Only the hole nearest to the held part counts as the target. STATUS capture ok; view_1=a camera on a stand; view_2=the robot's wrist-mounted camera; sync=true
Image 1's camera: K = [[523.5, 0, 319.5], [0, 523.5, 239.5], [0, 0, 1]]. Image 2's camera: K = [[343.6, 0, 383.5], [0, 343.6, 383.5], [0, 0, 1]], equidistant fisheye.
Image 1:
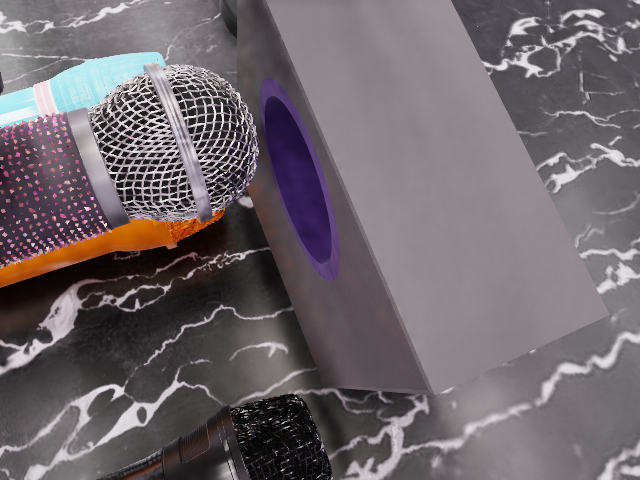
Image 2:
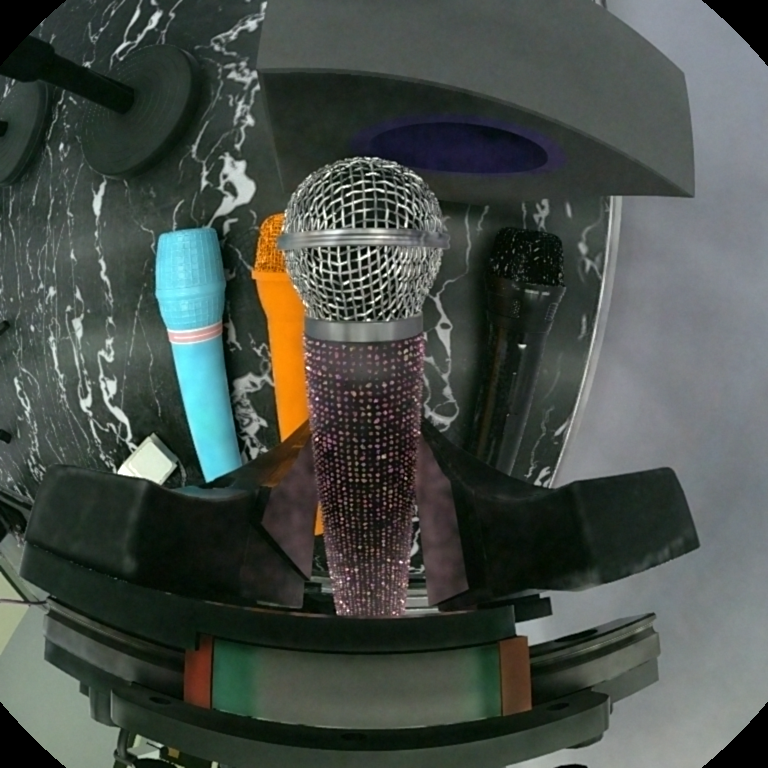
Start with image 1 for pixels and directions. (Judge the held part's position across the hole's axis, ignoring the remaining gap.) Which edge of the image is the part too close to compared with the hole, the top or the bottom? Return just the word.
top
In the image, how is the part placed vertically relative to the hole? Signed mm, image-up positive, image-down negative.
+22.2 mm
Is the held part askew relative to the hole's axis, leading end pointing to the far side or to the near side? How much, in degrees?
1 deg to the far side
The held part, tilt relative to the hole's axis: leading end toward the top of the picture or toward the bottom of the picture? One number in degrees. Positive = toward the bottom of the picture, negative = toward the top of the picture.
-1
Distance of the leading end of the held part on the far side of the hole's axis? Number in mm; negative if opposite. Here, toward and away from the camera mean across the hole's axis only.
17.6
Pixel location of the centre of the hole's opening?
x=295, y=183
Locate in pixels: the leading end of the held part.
x=252, y=123
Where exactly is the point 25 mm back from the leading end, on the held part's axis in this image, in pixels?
x=180, y=145
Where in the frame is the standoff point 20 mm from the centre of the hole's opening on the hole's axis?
x=234, y=202
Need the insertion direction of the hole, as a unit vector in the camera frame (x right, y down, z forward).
[0.91, -0.33, 0.24]
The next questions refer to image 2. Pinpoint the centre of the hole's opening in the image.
x=457, y=153
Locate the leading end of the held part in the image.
x=363, y=160
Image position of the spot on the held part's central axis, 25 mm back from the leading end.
x=362, y=238
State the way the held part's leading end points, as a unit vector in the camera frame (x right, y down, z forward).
[0.01, -0.93, -0.37]
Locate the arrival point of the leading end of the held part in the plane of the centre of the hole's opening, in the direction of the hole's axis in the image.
x=363, y=148
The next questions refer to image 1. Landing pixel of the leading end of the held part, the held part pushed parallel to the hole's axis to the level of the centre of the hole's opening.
x=263, y=120
